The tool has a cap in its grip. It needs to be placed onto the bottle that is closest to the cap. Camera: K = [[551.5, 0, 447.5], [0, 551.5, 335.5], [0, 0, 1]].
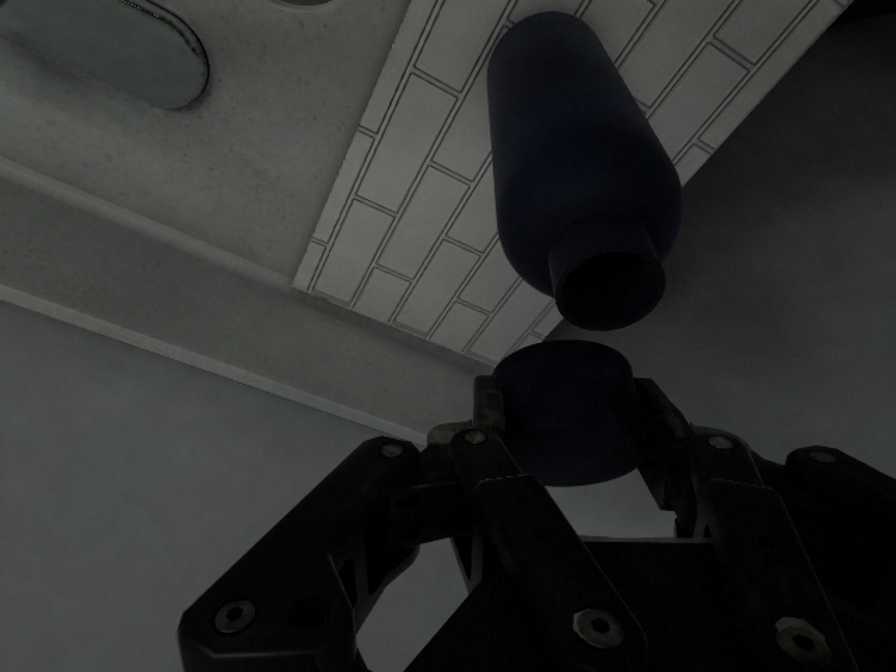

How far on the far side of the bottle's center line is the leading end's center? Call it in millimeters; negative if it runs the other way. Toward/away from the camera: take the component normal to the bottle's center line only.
2.1
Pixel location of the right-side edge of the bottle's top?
(666, 278)
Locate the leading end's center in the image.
(559, 377)
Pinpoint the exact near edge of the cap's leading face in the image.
(546, 339)
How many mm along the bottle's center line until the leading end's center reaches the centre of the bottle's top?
31.6 mm
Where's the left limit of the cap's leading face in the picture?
(492, 387)
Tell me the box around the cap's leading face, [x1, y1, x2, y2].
[490, 337, 631, 409]
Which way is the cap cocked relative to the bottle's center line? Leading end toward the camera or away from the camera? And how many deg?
toward, 11 degrees
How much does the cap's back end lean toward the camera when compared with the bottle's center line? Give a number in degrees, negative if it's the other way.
-11
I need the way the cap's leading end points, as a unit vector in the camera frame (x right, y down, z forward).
[0.03, -0.81, 0.58]
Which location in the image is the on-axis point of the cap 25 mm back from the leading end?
(567, 453)
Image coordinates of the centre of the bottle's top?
(609, 291)
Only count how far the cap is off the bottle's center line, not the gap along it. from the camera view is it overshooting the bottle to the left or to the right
to the left
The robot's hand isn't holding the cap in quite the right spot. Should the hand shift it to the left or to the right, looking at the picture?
It should shift it to the right.
